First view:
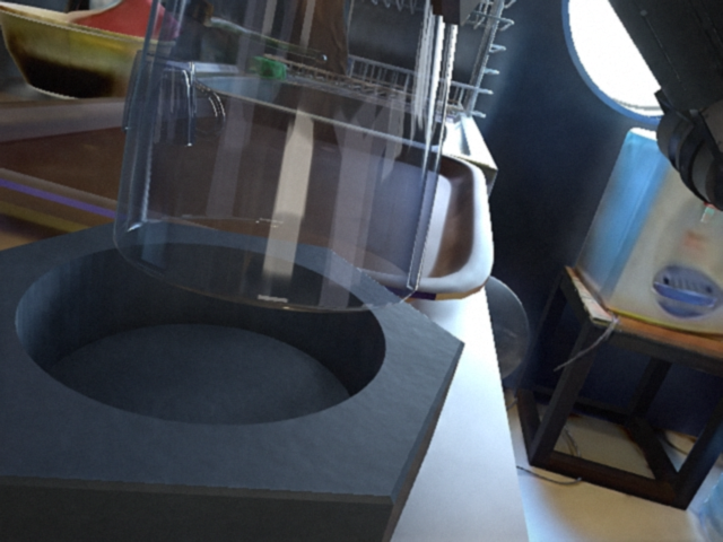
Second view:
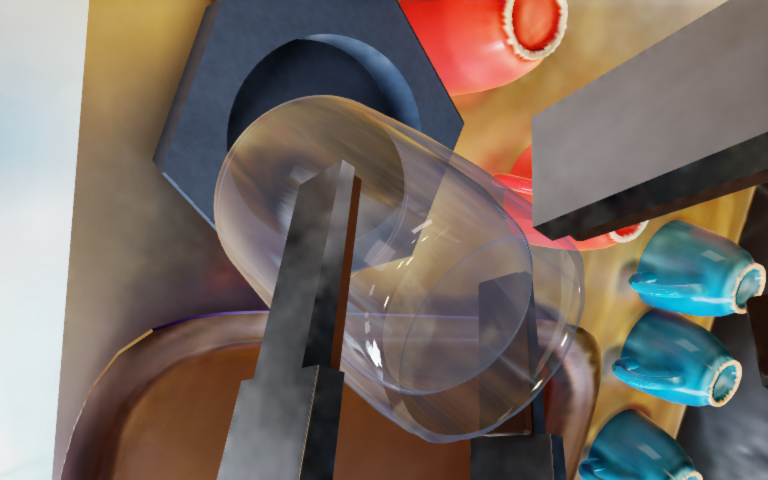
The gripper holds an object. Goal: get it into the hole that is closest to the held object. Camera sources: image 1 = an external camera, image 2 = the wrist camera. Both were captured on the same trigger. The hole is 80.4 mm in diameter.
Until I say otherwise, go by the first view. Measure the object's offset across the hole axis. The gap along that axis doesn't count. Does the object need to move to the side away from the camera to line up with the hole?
No
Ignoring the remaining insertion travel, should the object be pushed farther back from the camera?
No.
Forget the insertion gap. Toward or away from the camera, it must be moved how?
Toward the camera
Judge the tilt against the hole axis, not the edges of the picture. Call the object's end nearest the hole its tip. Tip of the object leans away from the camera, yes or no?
No
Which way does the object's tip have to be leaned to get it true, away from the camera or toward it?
Away
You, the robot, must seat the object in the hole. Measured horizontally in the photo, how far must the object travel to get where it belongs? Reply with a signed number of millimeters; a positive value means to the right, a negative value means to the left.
-10.9 mm
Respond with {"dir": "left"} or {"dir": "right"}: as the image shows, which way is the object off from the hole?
{"dir": "right"}
